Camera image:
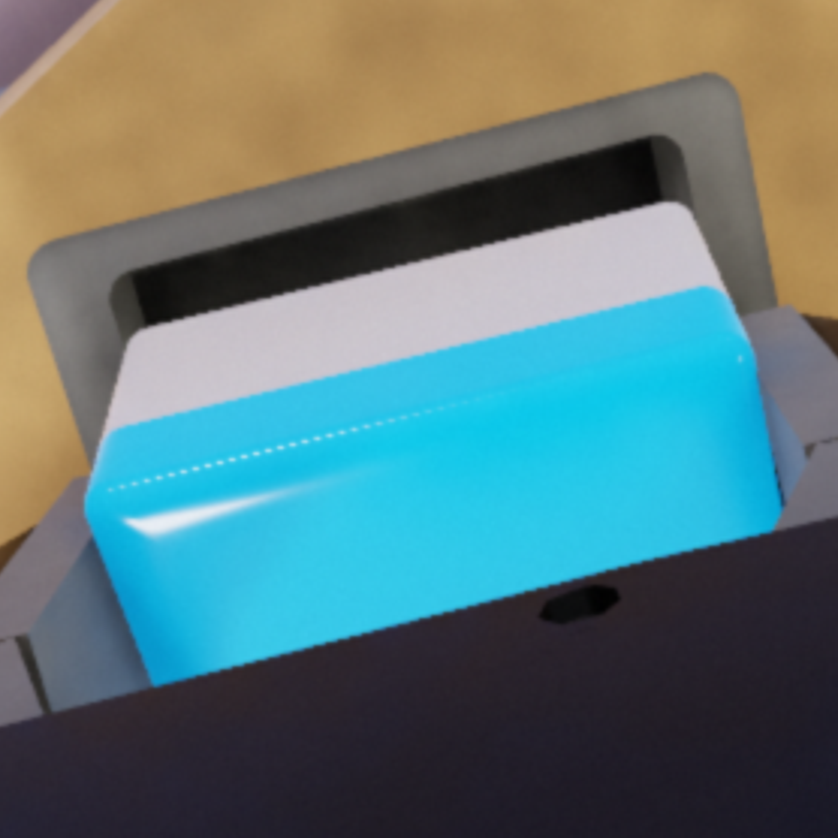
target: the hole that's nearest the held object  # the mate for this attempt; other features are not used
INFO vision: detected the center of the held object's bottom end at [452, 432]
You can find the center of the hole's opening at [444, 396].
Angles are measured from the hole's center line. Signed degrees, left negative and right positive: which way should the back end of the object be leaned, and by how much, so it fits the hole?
+5°
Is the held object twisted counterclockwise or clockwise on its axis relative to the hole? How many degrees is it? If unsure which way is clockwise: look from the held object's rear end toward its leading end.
counterclockwise, 1°
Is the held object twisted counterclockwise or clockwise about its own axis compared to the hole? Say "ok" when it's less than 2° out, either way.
ok
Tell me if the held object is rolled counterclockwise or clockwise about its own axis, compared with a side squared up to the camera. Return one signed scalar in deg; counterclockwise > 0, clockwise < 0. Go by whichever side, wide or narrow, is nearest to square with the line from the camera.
9
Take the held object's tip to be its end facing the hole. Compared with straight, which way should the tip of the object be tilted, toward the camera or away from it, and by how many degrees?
Away from the camera, 6°
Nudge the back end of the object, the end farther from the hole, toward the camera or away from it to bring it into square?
Toward the camera
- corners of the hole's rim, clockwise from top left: [101, 277], [678, 128], [752, 502], [220, 651]
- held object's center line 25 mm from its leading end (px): [468, 598]
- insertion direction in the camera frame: [-0.16, -0.27, 0.95]
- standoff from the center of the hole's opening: 8.6 mm
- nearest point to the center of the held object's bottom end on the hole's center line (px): [454, 432]
